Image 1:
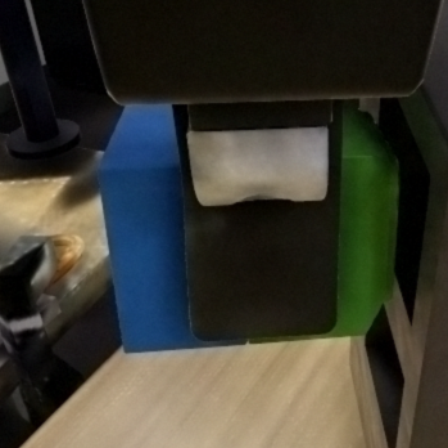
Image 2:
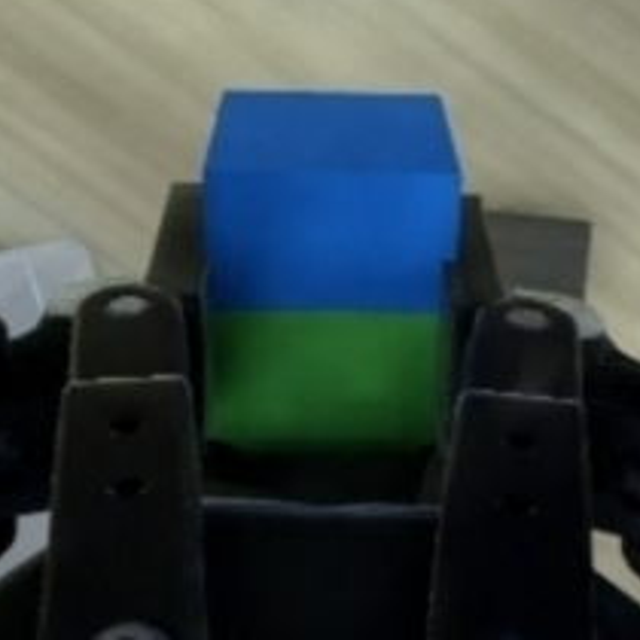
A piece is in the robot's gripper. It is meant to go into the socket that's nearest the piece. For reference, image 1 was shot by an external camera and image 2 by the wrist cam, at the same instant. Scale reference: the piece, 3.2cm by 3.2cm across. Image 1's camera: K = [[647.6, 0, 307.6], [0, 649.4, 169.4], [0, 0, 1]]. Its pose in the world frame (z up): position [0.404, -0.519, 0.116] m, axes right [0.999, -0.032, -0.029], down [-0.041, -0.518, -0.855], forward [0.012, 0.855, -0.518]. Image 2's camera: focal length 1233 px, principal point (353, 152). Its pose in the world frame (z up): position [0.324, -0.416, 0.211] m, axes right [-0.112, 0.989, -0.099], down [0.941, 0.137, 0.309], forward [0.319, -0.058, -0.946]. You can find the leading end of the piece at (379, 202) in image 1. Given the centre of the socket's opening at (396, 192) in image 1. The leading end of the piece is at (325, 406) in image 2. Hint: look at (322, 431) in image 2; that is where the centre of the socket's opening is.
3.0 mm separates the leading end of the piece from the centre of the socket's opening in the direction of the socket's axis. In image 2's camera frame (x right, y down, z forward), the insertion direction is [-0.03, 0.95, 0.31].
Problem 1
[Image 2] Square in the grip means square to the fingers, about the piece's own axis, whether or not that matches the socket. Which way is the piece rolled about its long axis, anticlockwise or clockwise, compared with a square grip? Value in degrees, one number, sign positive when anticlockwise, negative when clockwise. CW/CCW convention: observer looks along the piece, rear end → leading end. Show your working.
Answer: Across its leading end, its midline runs from (234, 405) to (416, 408)
Square in the fingers, that would run from (234, 404) to (416, 409)
So it's rolled about 1° anticlockwise
Answer: 1

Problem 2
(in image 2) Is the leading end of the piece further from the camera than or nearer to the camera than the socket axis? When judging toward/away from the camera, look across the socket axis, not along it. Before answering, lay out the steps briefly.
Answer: Image 2: leading end at (325, 406), socket at (322, 431)
Image 1: leading end at (379, 202), socket at (396, 192)
Let g be the gap along the axis, d the offset away from image 2's camera, and s the offset to the right in image 2
s ≈ 0.4 mm
In image 2 it looks 3.5 mm out along the axis: 0.86 g + 0.52 d = 3.5
In image 1 it looks 1.5 mm across the axis (down is positive): 0.88 d - 0.47 s = 1.5
Solving: g = 2.9 mm, d = 1.9 mm
Answer: Further

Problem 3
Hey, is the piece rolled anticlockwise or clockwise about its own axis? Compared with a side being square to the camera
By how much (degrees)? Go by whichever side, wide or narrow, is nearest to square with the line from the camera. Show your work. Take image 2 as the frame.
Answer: Across its leading end, its midline runs from (234, 405) to (416, 408)
Square to the camera, that would run from (234, 404) to (416, 408)
So it's rolled about 1° anticlockwise
Answer: Anticlockwise, 1 degree

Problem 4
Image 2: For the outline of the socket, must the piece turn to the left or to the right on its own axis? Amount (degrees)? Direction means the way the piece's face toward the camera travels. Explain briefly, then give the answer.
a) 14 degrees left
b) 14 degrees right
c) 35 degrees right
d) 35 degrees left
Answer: Across its leading end, its midline runs from (234, 405) to (416, 408)
Matched to the socket, that would run from (238, 393) to (415, 420)
So it's rolled about 14° to the right
Answer: a

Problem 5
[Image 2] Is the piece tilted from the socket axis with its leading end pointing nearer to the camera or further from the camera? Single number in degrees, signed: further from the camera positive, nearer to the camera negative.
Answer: 2

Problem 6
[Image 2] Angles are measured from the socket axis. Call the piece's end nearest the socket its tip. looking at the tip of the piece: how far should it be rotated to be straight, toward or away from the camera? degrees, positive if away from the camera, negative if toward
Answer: -2°

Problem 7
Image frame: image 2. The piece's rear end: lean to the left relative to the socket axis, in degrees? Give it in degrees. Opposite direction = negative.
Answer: 0
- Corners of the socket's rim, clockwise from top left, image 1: (382, 63), (431, 177), (411, 328), (373, 202)
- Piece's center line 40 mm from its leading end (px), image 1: (147, 214)
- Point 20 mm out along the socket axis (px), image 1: (282, 202)
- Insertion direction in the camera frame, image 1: [0.99, -0.08, 0.08]
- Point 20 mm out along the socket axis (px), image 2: (325, 307)
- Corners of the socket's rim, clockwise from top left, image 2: (248, 365), (449, 392), (413, 512), (177, 475)
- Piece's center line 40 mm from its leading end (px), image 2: (332, 152)
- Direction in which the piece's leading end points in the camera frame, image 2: [-0.03, 0.94, 0.35]
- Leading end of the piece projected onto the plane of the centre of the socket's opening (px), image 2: (325, 424)
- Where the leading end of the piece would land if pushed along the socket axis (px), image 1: (395, 201)
